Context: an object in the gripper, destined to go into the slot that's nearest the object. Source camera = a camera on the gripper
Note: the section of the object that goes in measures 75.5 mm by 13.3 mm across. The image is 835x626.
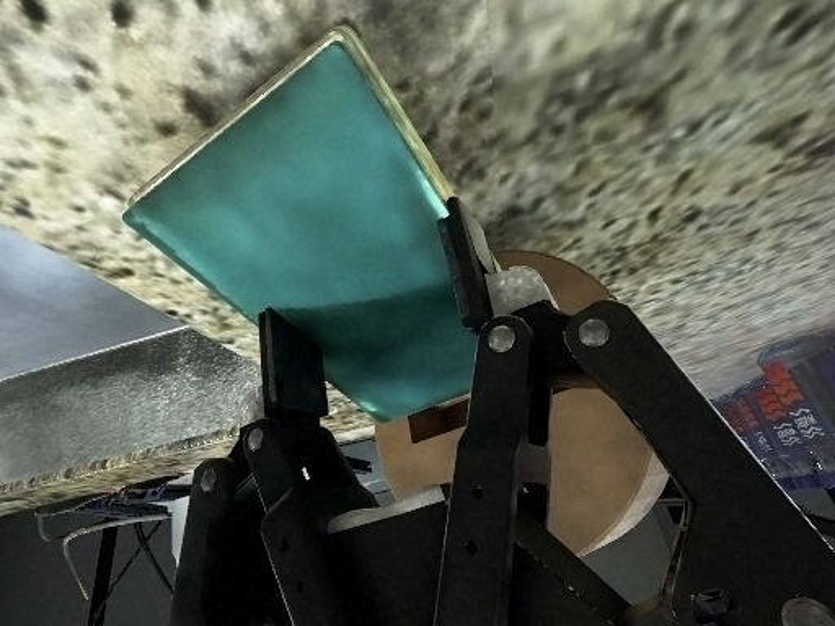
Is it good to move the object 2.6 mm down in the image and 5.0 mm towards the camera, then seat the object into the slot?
Not yet. Tilt the object's tail end 24 degrees down in the image and 2 degrees towards the camera, pivoting on its leading end. Twist it 3 degrees clockwise, as seen from its tail end. Then make that move, and push it straight in.
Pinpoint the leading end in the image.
(458,384)
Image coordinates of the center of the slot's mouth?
(481,395)
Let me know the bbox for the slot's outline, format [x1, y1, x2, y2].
[406, 339, 578, 443]
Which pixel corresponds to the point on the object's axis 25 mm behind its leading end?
(425,349)
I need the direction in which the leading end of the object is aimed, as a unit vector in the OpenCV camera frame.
[0.54, 0.61, 0.57]
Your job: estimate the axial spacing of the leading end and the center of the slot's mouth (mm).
9.8
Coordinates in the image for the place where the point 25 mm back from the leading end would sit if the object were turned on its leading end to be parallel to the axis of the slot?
(418,375)
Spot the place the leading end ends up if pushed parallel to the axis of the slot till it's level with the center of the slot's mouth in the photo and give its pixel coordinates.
(472,387)
